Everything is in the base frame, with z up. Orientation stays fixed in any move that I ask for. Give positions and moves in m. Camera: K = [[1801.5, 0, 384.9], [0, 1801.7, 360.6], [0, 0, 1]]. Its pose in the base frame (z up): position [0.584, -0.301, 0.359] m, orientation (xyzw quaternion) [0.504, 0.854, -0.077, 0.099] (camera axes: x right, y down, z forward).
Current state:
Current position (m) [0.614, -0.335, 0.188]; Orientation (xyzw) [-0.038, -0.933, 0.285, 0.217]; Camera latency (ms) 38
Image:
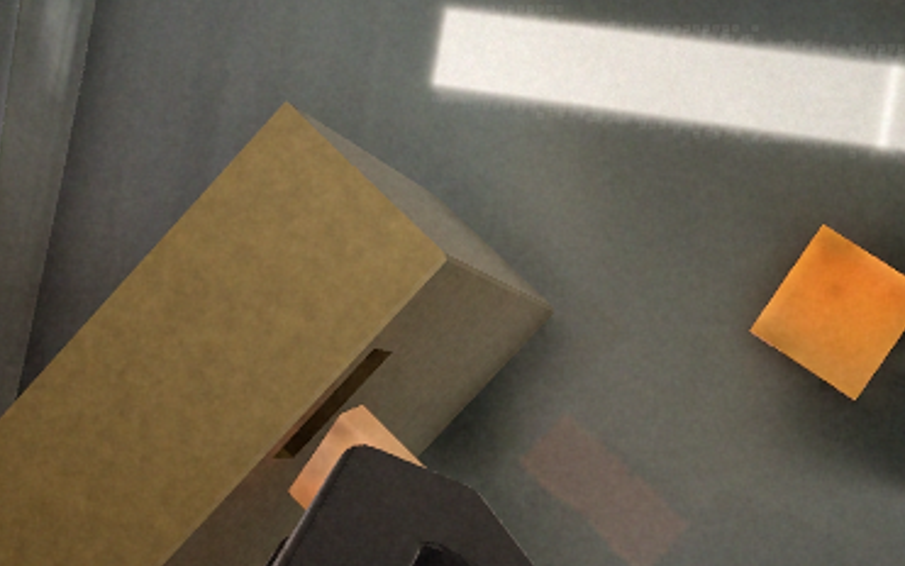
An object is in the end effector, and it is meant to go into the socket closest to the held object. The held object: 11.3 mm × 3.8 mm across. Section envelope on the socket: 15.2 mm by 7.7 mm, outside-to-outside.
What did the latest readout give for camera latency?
38 ms
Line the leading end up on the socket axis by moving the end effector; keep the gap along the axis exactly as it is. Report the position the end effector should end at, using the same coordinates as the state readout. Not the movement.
[0.611, -0.334, 0.186]
